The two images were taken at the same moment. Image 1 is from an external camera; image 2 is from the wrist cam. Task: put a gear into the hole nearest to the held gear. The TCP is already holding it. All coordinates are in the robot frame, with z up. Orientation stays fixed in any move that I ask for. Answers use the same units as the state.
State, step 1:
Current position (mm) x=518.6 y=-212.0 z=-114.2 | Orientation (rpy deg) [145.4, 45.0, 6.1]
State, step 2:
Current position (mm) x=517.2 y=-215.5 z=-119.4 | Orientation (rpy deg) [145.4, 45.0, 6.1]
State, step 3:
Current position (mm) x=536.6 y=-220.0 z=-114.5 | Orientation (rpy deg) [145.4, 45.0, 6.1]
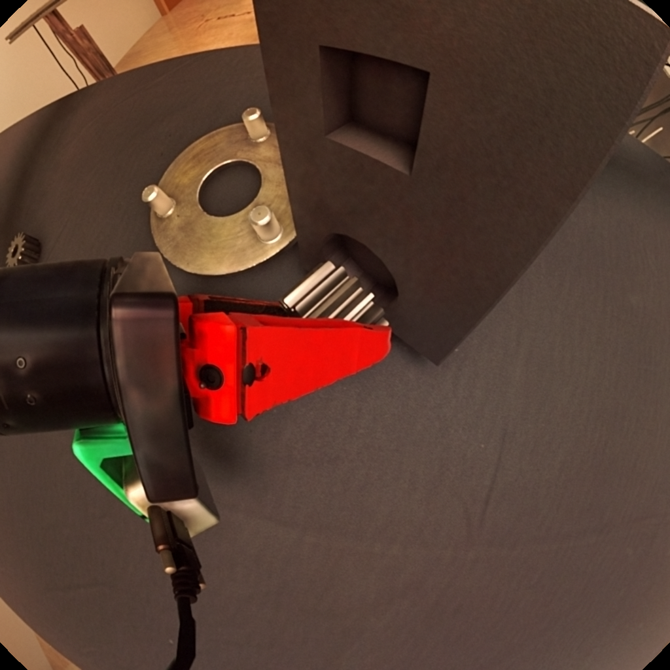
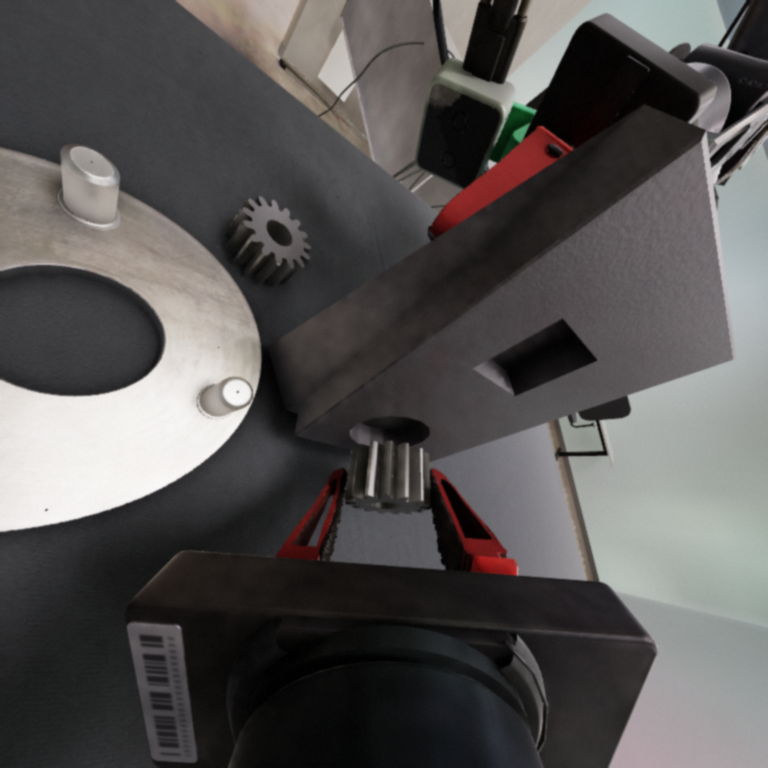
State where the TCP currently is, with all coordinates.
x=536.6 y=-220.0 z=-114.5

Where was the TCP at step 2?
x=517.2 y=-215.5 z=-119.4
